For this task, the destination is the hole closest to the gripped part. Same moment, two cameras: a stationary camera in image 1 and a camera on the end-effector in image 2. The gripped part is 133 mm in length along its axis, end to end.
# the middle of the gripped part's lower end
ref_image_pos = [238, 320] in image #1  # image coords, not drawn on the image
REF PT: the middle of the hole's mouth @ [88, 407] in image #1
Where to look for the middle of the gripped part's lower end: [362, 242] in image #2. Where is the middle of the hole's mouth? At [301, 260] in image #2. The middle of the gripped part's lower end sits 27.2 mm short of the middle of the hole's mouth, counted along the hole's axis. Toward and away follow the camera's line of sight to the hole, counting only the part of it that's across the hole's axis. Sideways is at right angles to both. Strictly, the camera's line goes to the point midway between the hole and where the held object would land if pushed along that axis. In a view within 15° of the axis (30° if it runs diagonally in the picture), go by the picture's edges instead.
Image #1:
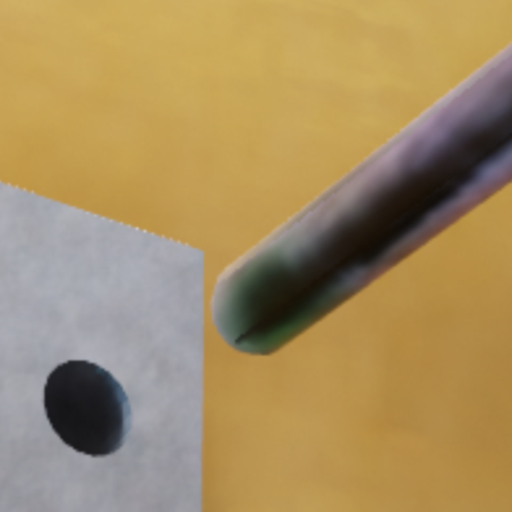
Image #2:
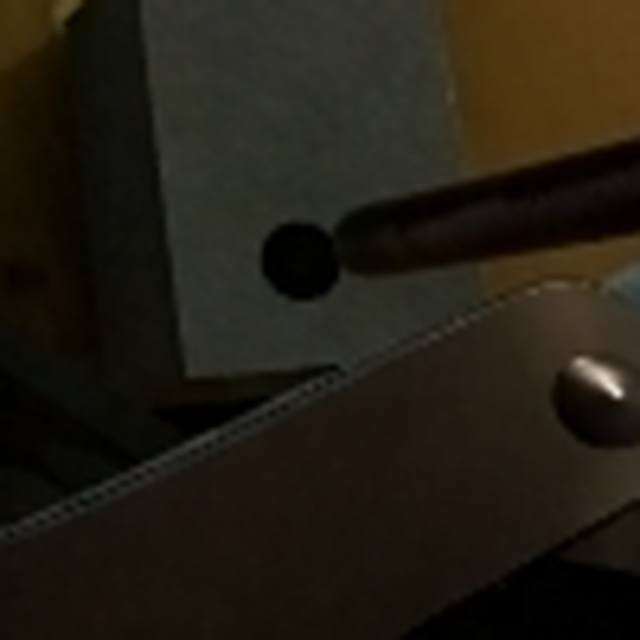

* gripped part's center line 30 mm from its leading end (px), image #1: [445, 164]
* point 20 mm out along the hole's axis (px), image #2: [362, 229]
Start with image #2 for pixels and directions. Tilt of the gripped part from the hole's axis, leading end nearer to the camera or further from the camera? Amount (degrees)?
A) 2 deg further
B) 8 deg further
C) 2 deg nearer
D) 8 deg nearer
A
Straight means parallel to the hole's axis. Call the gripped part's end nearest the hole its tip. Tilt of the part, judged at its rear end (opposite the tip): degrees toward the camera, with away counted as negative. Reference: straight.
2°
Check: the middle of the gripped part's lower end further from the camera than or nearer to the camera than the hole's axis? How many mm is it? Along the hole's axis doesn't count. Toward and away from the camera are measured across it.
nearer, 4.3 mm
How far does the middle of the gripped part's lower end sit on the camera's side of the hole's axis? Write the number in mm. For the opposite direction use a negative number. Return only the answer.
4.3
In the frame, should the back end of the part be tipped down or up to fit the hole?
up
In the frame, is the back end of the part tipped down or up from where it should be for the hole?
down
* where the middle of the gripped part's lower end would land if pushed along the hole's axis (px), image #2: [278, 284]
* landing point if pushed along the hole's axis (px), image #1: [110, 444]
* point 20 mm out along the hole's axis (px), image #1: [177, 316]
